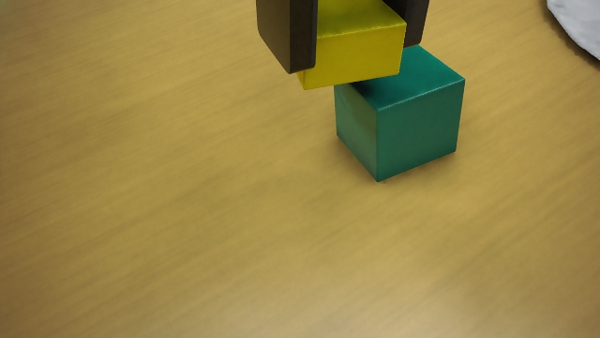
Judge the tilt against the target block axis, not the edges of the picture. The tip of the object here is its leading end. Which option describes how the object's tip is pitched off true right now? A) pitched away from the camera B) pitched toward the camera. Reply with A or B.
A

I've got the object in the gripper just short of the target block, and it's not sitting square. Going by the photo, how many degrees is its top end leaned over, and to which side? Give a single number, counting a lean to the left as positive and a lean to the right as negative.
-5.8°

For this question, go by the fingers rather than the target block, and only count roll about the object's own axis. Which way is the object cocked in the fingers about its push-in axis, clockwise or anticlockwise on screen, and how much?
clockwise, 8.8°

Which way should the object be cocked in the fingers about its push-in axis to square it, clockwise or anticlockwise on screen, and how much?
anticlockwise, 8.8°

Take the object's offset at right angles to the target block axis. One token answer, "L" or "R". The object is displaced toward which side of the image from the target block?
L

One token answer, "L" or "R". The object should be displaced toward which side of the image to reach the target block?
R

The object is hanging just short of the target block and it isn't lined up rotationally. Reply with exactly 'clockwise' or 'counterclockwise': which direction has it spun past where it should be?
clockwise

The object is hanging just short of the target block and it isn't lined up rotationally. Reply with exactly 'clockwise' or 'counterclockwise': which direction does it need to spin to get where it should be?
counterclockwise

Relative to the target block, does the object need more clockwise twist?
No.

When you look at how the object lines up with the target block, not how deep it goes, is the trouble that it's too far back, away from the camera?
No
